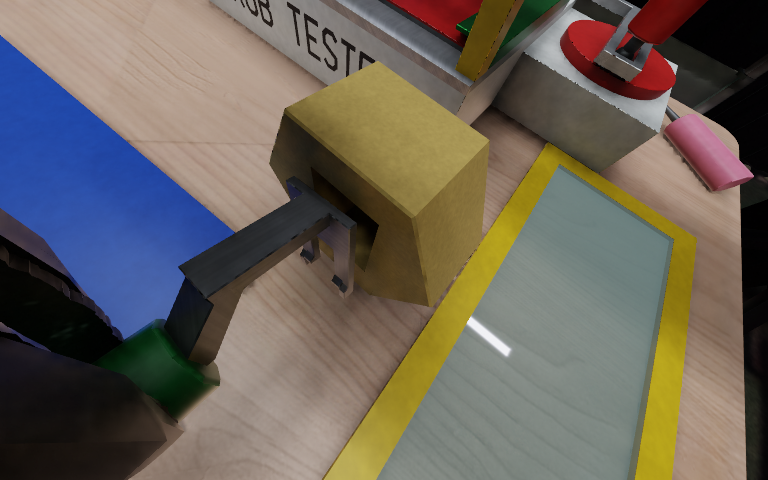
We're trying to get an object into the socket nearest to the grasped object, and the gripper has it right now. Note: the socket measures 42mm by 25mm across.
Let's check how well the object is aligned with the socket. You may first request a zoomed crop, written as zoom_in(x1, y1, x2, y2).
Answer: zoom_in(50, 80, 440, 470)
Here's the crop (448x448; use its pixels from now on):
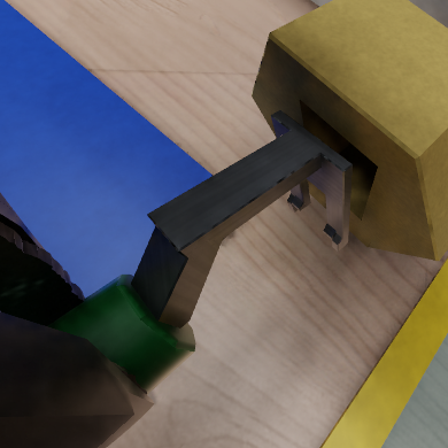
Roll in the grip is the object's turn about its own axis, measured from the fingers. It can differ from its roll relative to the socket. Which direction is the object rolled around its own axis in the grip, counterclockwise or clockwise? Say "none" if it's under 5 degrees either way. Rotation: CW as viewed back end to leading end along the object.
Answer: none
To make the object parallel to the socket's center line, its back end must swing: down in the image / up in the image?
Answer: Down
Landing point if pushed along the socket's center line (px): [336, 172]
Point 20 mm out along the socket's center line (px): [283, 219]
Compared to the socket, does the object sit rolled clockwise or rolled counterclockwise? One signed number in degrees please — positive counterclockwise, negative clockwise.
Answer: 9
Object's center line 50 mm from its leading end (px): [123, 338]
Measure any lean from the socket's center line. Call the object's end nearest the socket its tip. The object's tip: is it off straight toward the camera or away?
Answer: Away, by 7°.
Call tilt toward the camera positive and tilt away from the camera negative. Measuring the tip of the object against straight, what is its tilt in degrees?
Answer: -7°
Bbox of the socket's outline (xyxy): [299, 98, 378, 220]
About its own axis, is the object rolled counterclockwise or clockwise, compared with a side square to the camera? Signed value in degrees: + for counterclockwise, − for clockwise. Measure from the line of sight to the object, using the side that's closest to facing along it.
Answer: 29
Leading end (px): [320, 186]
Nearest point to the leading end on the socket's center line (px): [320, 186]
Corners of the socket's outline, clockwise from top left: [299, 98], [378, 166], [361, 220], [312, 175]
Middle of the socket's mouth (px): [336, 172]
